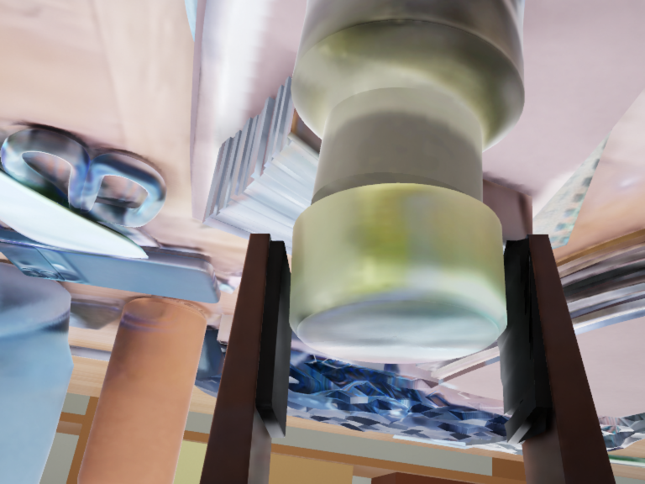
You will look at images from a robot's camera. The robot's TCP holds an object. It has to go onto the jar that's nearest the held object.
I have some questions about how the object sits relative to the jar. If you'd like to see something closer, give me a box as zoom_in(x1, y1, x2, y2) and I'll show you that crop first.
zoom_in(230, 110, 510, 390)
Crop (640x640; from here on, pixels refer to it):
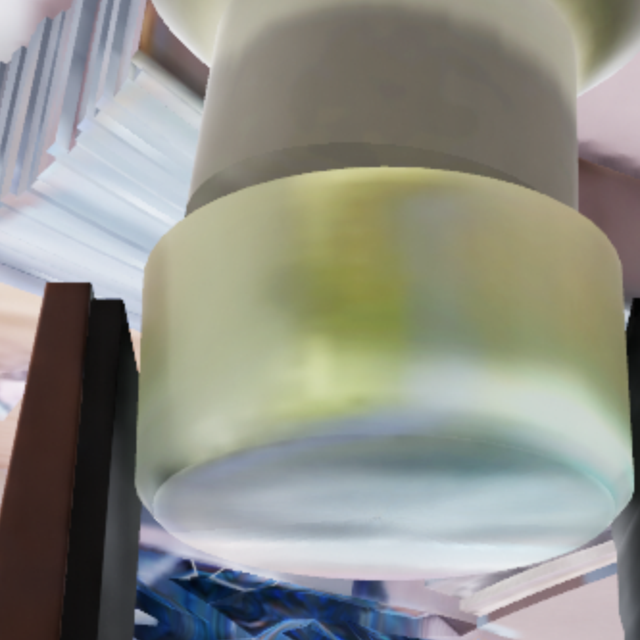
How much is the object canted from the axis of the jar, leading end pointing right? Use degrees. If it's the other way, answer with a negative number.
-5.2
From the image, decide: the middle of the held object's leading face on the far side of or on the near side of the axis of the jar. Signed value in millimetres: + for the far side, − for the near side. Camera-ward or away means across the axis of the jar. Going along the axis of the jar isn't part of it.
2.6
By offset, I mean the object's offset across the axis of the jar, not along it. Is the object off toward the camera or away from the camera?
away from the camera
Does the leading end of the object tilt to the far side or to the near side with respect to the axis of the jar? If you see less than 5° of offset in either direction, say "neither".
neither
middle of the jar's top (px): (377, 245)
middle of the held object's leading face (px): (378, 295)
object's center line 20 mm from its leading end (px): (382, 487)
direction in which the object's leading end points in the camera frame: [0.03, -0.90, 0.44]
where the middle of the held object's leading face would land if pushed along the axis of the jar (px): (381, 258)
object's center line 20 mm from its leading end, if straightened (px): (362, 487)
